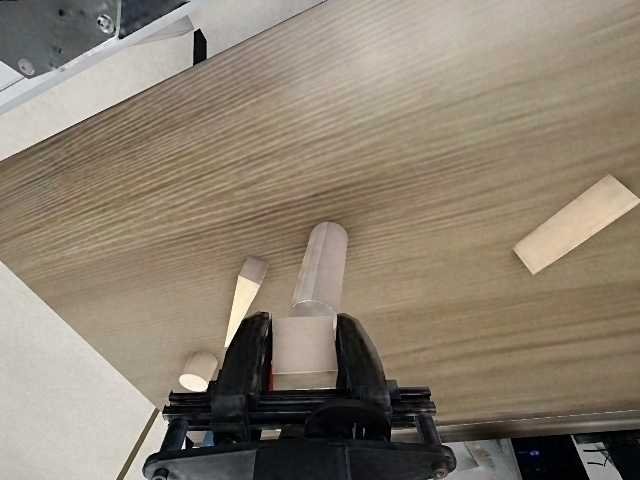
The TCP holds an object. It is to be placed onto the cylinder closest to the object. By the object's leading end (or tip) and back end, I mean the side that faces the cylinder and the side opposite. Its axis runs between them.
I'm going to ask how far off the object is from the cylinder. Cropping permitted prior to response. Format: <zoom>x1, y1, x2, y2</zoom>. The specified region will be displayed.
<zoom>240, 270, 390, 420</zoom>
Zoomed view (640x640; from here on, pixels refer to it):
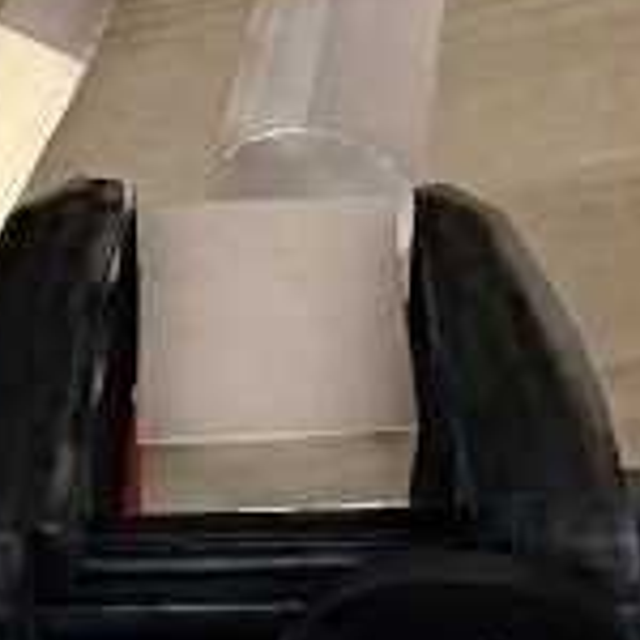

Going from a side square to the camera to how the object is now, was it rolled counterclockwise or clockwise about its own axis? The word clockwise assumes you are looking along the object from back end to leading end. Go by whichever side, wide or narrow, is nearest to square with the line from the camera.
clockwise

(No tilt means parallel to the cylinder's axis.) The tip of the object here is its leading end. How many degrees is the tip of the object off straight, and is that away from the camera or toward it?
7°, toward the camera

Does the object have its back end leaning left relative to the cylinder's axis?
no

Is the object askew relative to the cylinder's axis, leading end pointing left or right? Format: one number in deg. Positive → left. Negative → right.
+14
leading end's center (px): (261, 342)
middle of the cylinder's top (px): (311, 212)
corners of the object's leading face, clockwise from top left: (139, 201), (393, 192), (359, 455), (153, 466)
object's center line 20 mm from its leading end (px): (269, 495)
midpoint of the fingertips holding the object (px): (273, 266)
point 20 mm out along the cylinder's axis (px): (288, 325)
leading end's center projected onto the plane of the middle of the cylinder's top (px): (291, 209)
